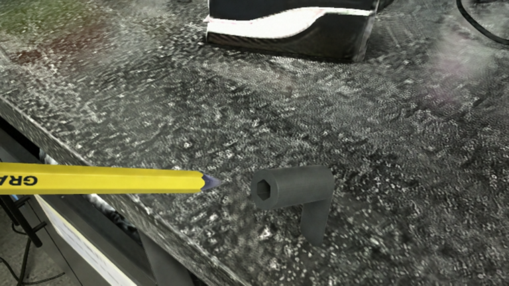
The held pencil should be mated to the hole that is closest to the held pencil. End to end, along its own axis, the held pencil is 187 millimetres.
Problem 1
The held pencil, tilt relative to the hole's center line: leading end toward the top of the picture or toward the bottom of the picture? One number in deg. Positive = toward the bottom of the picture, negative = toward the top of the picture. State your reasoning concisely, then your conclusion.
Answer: Leading end at (220,182)
50 mm back along its center line: (79,179)
If it were straight, that would be at (74,198)
The difference has a component of 17.1 px toward the top of the picture
At about 3.66 px/mm, that's 17.1 / 3.66 = 4.7 mm
Its back end leans asin(4.7 / 50) = 5° that way, so its leading end points toward the bottom of the picture
So: 5
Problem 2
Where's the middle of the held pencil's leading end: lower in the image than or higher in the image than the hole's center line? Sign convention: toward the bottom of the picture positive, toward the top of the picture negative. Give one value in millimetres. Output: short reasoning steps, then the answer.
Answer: Leading end at (220,182), hole at (263,190)
Gap along the axis ≈ 20.4 mm
Pushed straight in, it lands at (261,178)
Its miss has a component of 12.1 px toward the top of the picture
Scale that way ≈ 2.48 px/mm
Offset = 12.1 / 2.48 = 4.9 mm
So: -4.9
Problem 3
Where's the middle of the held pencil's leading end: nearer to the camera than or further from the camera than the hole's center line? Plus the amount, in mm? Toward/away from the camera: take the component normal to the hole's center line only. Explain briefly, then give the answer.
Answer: Leading end at (220,182), hole at (263,190)
Gap along the axis ≈ 20.4 mm
Pushed straight in, it lands at (261,178)
Its miss has a component of 0.7 px further from the camera
Scale that way ≈ 1.67 px/mm
Offset = 0.7 / 1.67 = 0.4 mm
So: 0.4 mm further
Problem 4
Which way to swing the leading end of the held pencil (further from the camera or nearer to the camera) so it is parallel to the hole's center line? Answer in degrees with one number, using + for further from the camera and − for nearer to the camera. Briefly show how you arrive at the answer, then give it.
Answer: Leading end at (220,182)
50 mm back along its center line: (79,179)
If it were straight, that would be at (74,198)
The difference has a component of 4.5 px nearer to the camera
At about 1.1 px/mm, that's 4.5 / 1.1 = 4.1 mm
Its back end leans asin(4.1 / 50) = 5° that way, so its leading end points further from the camera
So: -5
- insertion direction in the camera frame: [0.75, -0.01, 0.67]
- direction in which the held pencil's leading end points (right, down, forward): [0.70, 0.09, 0.71]
